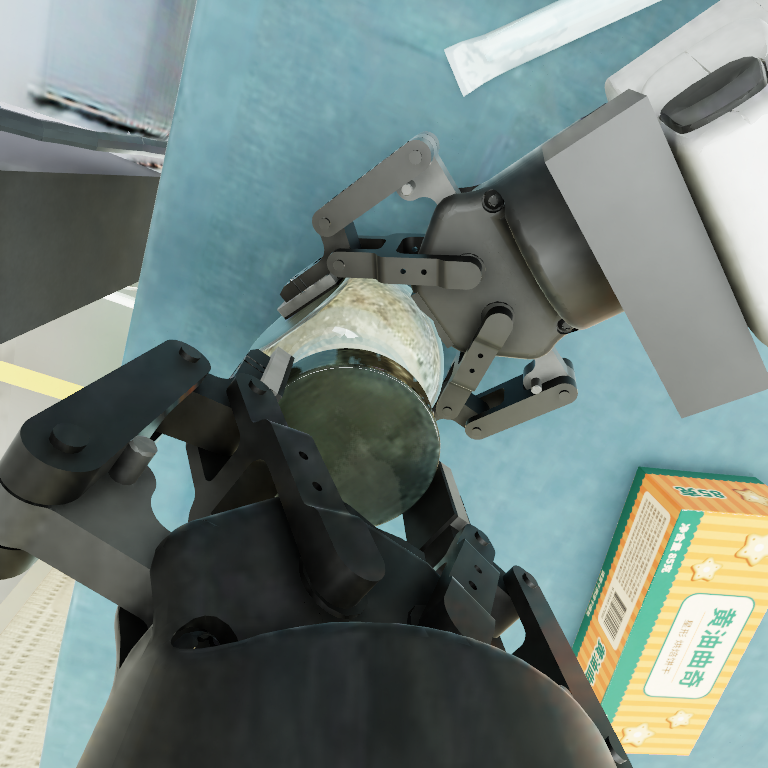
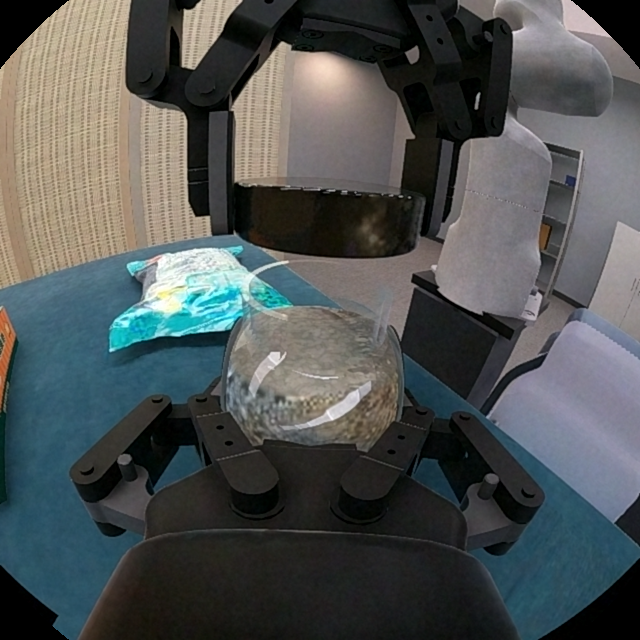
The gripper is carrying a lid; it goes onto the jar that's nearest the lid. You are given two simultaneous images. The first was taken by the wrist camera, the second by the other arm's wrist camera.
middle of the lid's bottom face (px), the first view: [346, 431]
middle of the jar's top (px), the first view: [346, 412]
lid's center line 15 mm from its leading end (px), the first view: [346, 450]
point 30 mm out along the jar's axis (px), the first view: [345, 447]
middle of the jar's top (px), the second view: [317, 284]
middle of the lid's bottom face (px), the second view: [327, 229]
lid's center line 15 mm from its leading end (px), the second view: [330, 188]
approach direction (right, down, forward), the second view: [-0.07, 0.85, 0.52]
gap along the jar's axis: 22.8 mm
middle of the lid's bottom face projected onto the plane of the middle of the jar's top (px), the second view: [322, 286]
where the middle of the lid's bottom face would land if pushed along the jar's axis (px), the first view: [347, 406]
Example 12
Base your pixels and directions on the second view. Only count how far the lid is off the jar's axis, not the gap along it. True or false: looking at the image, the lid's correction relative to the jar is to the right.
False
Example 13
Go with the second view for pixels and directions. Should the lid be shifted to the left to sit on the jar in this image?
Yes
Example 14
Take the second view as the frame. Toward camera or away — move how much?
2.0 mm away from the camera.
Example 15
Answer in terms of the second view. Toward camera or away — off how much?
2.0 mm toward the camera.
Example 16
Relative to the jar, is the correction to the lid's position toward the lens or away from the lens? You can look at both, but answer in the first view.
Away from the lens
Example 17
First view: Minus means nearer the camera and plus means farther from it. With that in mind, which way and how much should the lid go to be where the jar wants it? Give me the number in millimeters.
+2.9 mm
